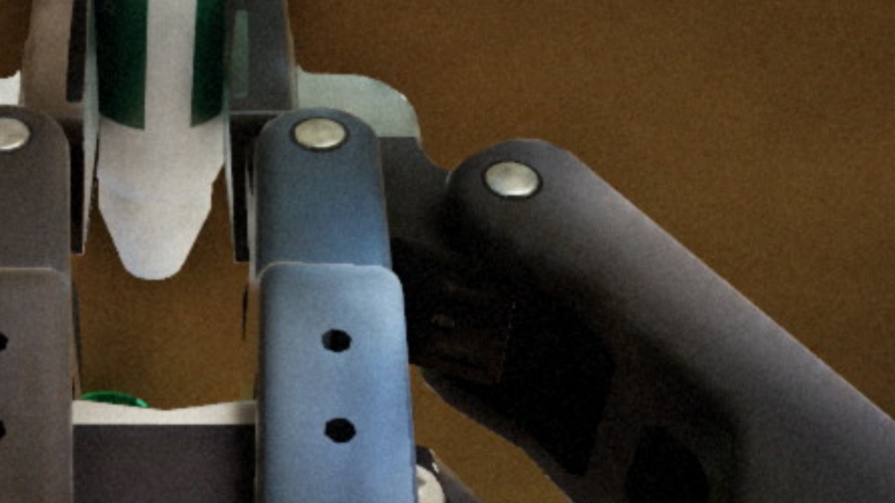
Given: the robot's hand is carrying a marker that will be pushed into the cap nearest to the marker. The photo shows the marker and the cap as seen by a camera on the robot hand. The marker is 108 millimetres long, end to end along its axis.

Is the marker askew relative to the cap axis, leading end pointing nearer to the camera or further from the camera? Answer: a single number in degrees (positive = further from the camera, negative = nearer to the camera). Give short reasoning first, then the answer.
Leading end at [152, 258]
30 mm back along its center line: [159, 74]
If it were straight, that would be at [156, 71]
The difference has a component of 3.0 px nearer to the camera
At about 4.75 px/mm, that's 3.0 / 4.75 = 0.6 mm
Its rear end leans asin(0.6 / 30) = 1° that way, so its leading end points further from the camera
Answer: 1
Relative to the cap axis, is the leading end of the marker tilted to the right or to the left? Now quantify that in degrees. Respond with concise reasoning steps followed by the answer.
Leading end at [152, 258]
30 mm back along its center line: [159, 74]
If it were straight, that would be at [156, 71]
The difference has a component of 2.5 px to the right
At about 8.31 px/mm, that's 2.5 / 8.31 = 0.3 mm
Its rear end leans asin(0.3 / 30) = 1° that way, so its leading end points to the left
Answer: Left, 1°
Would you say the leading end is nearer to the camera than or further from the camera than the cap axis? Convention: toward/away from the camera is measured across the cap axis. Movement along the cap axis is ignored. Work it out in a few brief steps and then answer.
Leading end at [152, 258], cap at [105, 431]
Gap along the axis ≈ 30.9 mm
Pushed straight in, it lands at [149, 420]
Its miss has a component of 11.1 px further from the camera
Scale that way ≈ 5.17 px/mm
Offset = 11.1 / 5.17 = 2.1 mm
Answer: Further
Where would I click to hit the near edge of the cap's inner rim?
[104, 470]
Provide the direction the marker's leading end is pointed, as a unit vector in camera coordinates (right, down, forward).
[-0.04, 0.77, 0.64]
